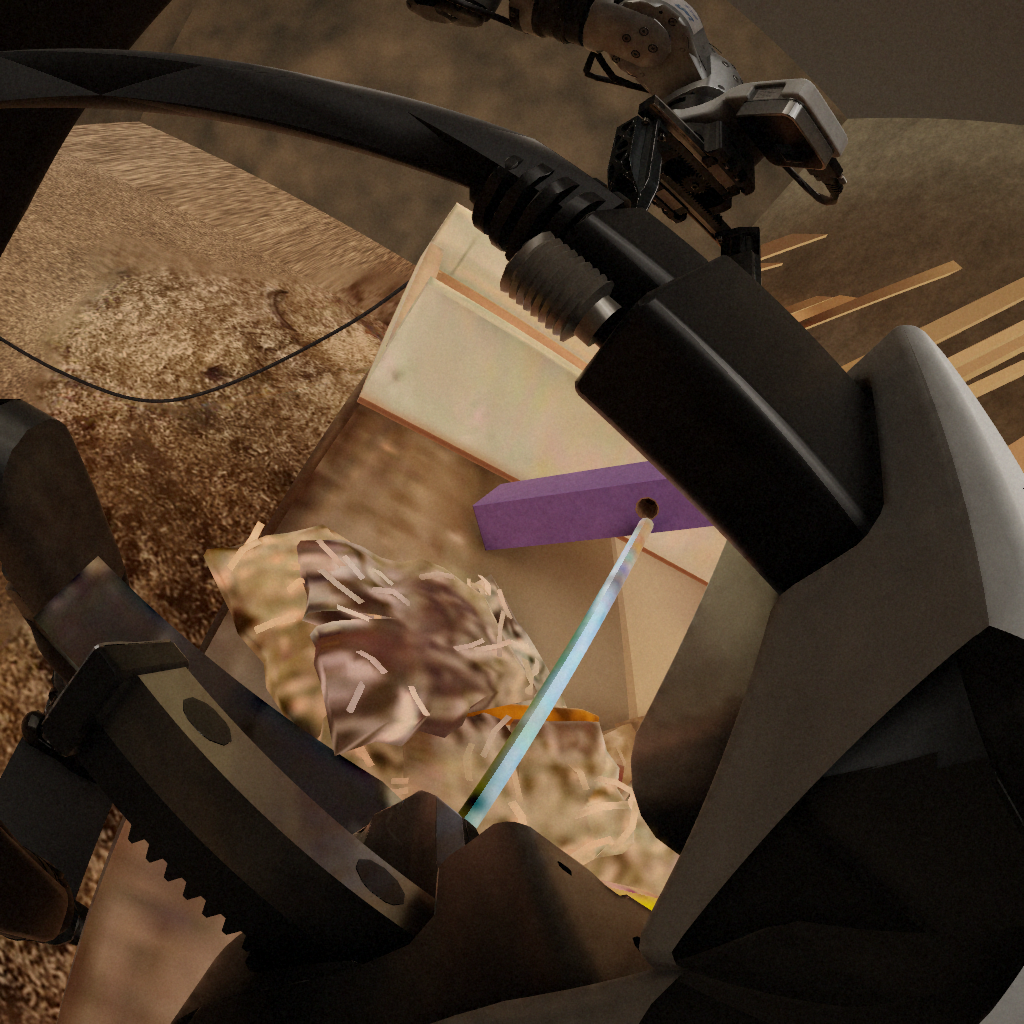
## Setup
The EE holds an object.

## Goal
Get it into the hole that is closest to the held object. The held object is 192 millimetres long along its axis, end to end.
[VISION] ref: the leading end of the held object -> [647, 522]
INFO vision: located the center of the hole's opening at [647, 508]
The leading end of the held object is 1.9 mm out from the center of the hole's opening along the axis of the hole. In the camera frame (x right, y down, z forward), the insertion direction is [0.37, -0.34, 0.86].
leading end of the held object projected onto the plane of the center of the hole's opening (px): [647, 521]
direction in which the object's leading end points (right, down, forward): [0.45, -0.43, 0.78]
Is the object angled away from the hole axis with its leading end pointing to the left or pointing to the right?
right
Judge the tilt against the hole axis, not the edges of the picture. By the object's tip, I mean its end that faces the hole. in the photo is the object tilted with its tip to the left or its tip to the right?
right
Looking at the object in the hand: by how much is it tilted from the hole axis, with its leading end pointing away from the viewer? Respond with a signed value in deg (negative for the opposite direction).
-7.5
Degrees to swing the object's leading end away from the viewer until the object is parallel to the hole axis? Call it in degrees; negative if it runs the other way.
7.5
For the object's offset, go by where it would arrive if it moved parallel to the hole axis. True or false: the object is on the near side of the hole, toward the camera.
False
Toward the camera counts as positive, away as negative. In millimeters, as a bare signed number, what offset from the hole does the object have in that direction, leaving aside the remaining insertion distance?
-5
